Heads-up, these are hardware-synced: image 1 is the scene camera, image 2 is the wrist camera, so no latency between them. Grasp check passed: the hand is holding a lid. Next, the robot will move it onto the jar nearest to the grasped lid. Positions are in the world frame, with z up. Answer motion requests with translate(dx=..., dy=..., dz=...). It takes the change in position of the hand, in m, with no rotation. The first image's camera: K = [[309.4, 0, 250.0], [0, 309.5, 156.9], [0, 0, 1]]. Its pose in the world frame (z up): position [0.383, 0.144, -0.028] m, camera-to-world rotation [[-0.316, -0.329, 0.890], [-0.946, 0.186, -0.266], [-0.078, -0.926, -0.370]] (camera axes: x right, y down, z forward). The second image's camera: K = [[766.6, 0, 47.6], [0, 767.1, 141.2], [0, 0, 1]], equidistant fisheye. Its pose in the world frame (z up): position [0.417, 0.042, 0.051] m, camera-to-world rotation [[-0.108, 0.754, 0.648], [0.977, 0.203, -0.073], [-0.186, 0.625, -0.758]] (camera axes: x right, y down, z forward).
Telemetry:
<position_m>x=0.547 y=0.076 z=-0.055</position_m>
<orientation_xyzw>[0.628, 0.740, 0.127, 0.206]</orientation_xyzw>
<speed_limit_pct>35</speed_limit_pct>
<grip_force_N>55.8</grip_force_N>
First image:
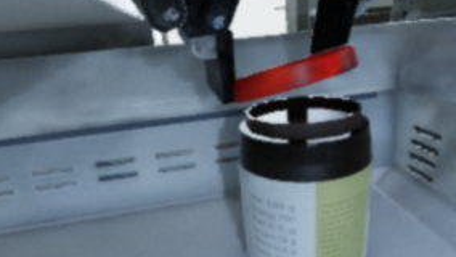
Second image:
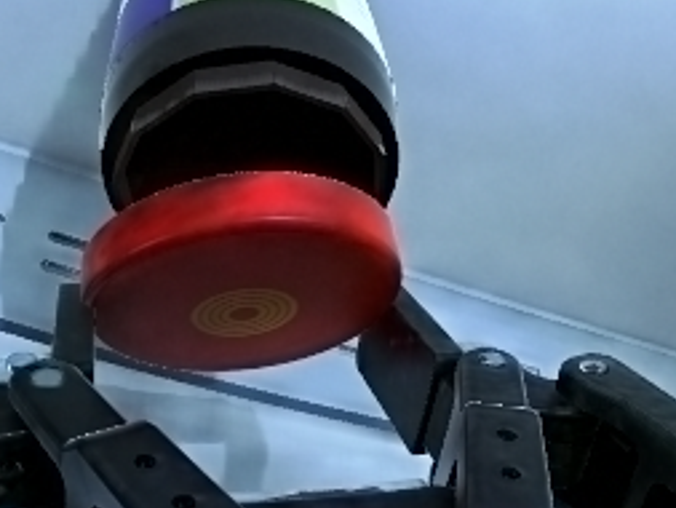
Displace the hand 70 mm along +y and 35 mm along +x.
translate(dx=0.035, dy=0.070, dz=0.000)
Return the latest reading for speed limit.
35%
